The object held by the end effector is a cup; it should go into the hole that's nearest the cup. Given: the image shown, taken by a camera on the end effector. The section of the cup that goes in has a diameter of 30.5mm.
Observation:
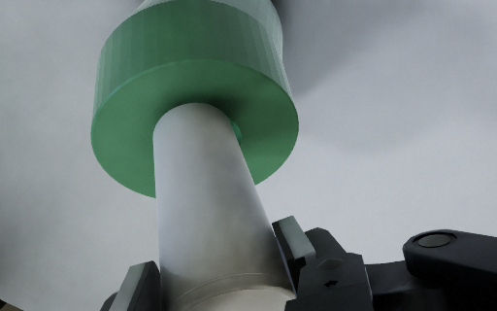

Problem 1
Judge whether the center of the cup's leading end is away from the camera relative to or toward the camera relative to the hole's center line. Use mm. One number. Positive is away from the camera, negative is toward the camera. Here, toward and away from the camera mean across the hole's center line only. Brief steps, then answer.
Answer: Leading end at [192, 134], hole at [198, 142]
Gap along the axis ≈ 5.9 mm
Pushed straight in, it lands at [191, 123]
Its miss has a component of 20.1 px toward the camera
Scale that way ≈ 1.82 px/mm
Offset = 20.1 / 1.82 = 11.0 mm
Answer: -11.0

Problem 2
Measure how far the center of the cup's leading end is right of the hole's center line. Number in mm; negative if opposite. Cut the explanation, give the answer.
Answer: -1.7

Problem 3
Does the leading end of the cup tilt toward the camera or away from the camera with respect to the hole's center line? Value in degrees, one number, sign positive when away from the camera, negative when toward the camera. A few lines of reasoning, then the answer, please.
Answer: Leading end at [192, 134]
50 mm back along its center line: [216, 241]
If it were straight, that would be at [204, 257]
The difference has a component of 12.6 px toward the camera
At about 1.74 px/mm, that's 12.6 / 1.74 = 7.2 mm
Its back end leans asin(7.2 / 50) = 8° that way, so its leading end points away from the camera
Answer: 8

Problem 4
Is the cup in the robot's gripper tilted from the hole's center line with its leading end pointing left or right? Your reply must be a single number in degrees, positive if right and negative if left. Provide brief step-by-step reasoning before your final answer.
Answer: Leading end at [192, 134]
50 mm back along its center line: [216, 241]
If it were straight, that would be at [204, 257]
The difference has a component of 13.4 px right
At about 3.46 px/mm, that's 13.4 / 3.46 = 3.9 mm
Its back end leans asin(3.9 / 50) = 4° that way, so its leading end points left
Answer: -4

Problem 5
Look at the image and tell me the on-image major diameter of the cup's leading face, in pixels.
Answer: 79

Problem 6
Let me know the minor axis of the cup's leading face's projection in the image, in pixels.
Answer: 62

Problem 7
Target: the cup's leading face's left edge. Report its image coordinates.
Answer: [152, 140]

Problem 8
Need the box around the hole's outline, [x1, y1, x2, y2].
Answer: [153, 110, 241, 170]

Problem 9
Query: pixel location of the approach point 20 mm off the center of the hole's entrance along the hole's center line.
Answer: [202, 183]

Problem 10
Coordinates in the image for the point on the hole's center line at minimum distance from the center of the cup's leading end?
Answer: [199, 154]
